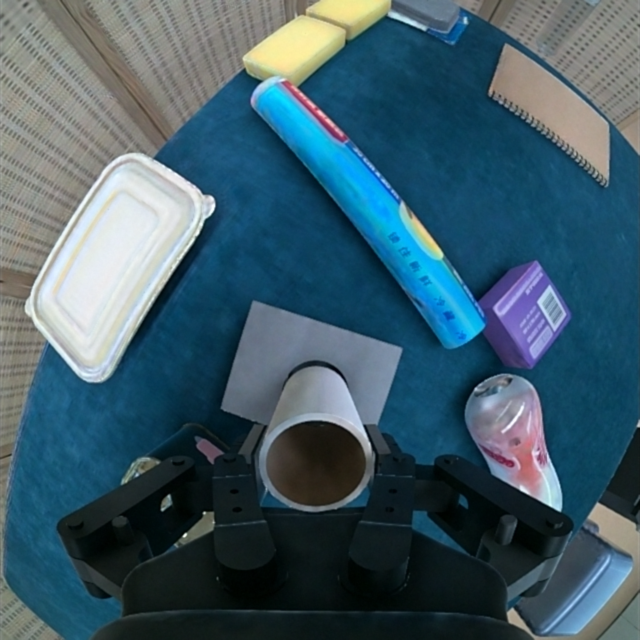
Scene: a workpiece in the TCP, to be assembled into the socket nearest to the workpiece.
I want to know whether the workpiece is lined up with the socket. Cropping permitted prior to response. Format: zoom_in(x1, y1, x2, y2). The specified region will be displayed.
zoom_in(240, 290, 420, 470)
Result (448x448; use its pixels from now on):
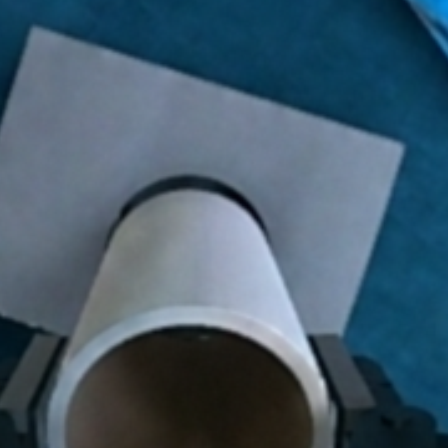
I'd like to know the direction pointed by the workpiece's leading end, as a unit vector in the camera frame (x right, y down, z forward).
[-0.01, -0.03, 1.00]
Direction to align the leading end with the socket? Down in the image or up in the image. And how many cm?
Up, 0.31 cm
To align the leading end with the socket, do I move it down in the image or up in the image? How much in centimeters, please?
Up, 0.31 cm
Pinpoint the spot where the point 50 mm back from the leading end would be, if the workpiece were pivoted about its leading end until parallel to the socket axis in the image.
(188, 320)
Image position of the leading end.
(188, 272)
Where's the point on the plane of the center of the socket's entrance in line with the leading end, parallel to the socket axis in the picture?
(188, 269)
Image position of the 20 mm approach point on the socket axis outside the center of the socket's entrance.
(187, 272)
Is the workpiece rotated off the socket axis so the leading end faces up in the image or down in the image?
Up
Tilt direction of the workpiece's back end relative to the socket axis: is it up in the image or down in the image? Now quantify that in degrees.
Down, 4 degrees
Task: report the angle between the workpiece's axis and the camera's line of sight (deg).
16 degrees
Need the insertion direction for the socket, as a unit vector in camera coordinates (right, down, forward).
[-0.01, 0.05, 1.00]
